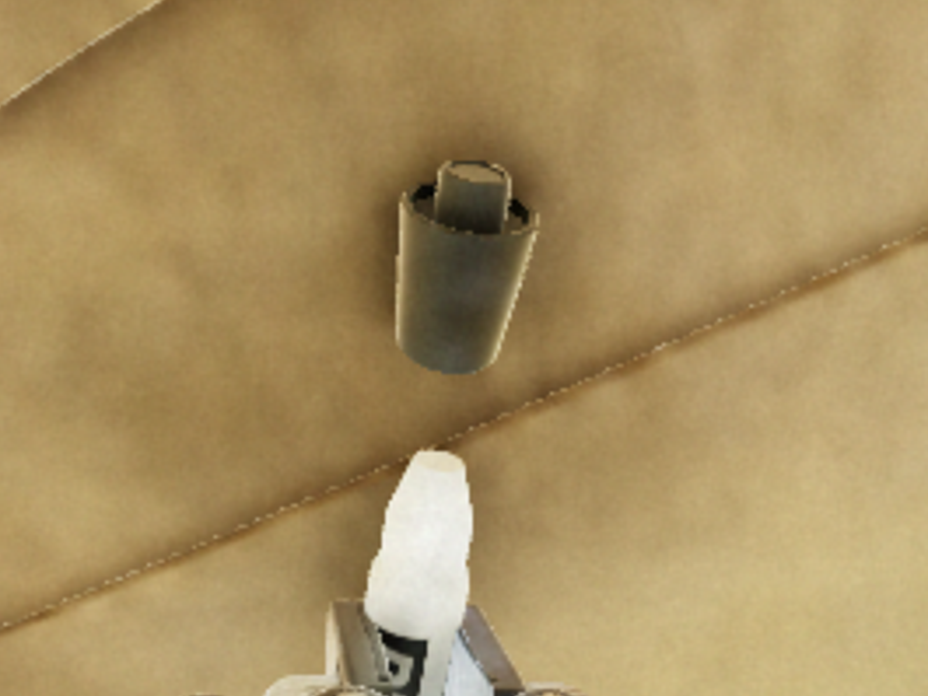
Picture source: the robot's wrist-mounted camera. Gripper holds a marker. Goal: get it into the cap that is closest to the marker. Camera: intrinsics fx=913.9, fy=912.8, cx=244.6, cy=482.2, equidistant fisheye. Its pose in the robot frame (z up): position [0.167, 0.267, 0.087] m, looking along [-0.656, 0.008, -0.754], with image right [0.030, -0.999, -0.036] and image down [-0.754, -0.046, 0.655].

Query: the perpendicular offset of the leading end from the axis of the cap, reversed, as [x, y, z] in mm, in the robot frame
[0.0, 1.6, -3.0]
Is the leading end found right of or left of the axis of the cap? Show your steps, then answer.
Leading end at (438, 461), cap at (446, 344)
Gap along the axis ≈ 20.0 mm
Pushed straight in, it lands at (460, 356)
Its miss has a component of 15.6 px right
Scale that way ≈ 6.77 px/mm
Offset = 15.6 / 6.77 = 2.3 mm
Answer: right
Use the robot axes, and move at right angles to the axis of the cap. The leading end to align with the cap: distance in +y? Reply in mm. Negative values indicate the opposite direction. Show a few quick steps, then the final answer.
Move right ≈ -2.3 mm, along [0.00, -0.97, 0.25]
Move away from the camera ≈ 2.5 mm, along [0.01, -0.25, -0.97]
y: -2.3 × -0.97 + 2.5 × -0.25 = 1.6 mm
Answer: 1.6
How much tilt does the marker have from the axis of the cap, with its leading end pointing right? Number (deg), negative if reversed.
-3
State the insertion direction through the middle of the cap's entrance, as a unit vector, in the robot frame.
[1.00, 0.00, 0.01]
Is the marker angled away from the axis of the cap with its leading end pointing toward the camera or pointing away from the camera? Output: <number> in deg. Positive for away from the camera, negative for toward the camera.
15
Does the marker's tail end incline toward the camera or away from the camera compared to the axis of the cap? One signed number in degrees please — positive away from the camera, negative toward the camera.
-15
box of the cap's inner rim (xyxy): [397, 318, 494, 372]
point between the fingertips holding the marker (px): (400, 652)
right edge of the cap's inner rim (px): (494, 354)
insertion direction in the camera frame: [0.03, -0.75, -0.66]
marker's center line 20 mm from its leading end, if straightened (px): (418, 549)
